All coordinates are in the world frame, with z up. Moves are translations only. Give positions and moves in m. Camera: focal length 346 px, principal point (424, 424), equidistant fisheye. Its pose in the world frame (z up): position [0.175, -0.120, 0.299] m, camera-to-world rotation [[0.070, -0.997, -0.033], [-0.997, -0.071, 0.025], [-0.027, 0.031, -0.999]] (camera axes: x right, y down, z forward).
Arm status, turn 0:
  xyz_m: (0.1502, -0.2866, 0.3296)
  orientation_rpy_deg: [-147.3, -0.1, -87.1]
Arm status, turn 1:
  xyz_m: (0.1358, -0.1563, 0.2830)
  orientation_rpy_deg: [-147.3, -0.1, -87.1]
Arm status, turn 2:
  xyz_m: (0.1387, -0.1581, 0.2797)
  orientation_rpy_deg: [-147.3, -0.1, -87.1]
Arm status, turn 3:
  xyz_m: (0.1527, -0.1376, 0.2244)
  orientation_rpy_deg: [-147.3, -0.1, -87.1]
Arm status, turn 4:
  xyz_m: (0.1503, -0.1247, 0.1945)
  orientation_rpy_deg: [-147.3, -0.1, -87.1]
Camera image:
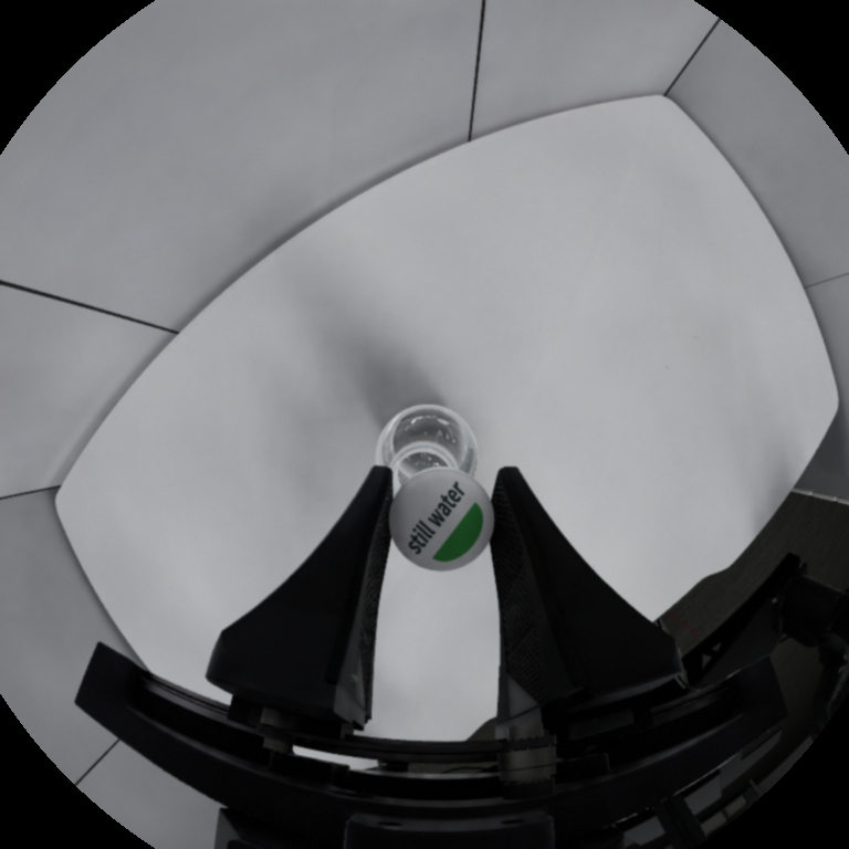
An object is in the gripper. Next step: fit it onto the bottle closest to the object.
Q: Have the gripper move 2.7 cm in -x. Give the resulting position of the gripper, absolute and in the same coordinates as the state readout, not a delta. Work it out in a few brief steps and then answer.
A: Now at (0.1503, -0.1247, 0.1945)
Move by (-0.0270, 0.0000, 0.0000)
x: 0.1503 - 0.0270 = 0.1233
y: -0.1247 + 0.0000 = -0.1247
z: 0.1945 + 0.0000 = 0.1945
=> (0.1233, -0.1247, 0.1945)
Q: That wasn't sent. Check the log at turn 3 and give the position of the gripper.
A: (0.1527, -0.1376, 0.2244)
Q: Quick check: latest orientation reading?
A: [-147.3, -0.1, -87.1]
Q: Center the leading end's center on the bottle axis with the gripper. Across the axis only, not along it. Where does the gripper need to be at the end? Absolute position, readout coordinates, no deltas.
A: (0.1576, -0.1179, 0.1945)
